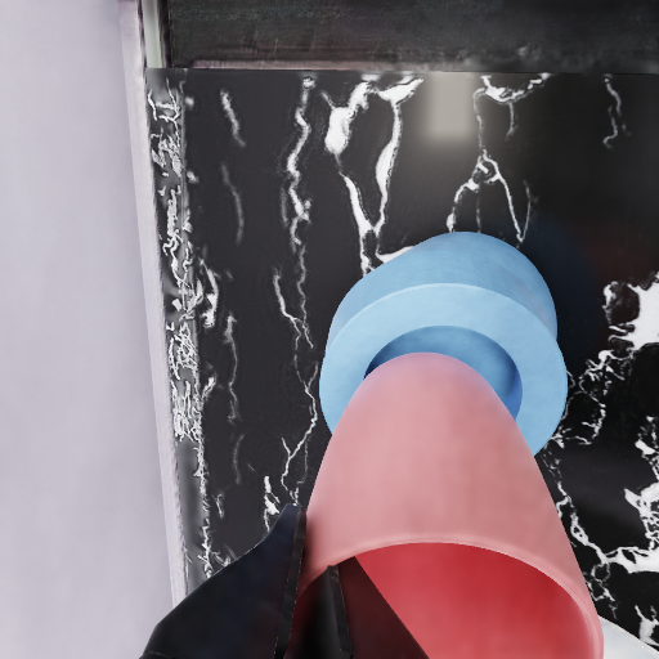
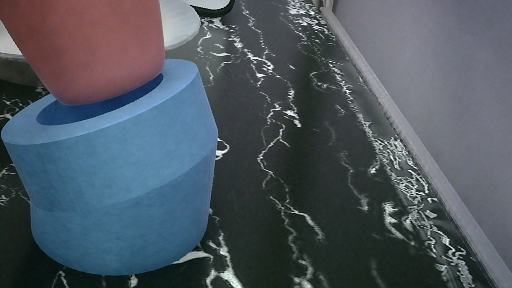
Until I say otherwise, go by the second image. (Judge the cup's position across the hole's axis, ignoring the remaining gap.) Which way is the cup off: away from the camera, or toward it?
away
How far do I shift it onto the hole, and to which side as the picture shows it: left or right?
7 mm to the left
